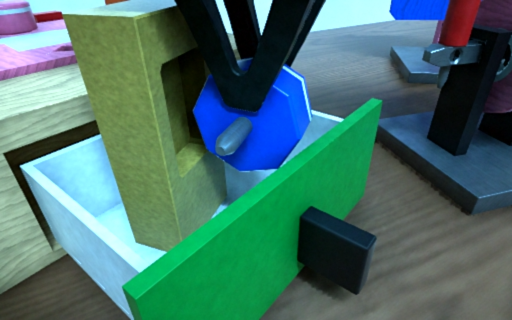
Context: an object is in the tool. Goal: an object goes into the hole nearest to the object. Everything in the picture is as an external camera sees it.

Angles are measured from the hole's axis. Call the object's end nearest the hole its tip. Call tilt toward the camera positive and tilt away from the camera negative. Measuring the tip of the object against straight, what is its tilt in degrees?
-6°
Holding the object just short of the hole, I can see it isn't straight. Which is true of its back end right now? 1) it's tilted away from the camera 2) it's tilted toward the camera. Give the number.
2
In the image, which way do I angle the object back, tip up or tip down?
Tip up
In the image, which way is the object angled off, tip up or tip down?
Tip down
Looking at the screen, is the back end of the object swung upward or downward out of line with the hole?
upward
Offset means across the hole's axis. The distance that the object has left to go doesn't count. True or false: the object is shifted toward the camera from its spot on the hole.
False
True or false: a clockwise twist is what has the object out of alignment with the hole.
True
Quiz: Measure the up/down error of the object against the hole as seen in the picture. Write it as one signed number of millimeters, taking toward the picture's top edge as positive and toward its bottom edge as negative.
-2 mm
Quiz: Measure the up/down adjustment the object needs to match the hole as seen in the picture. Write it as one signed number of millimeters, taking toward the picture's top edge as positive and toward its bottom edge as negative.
+2 mm
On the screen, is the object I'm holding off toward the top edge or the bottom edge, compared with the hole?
bottom
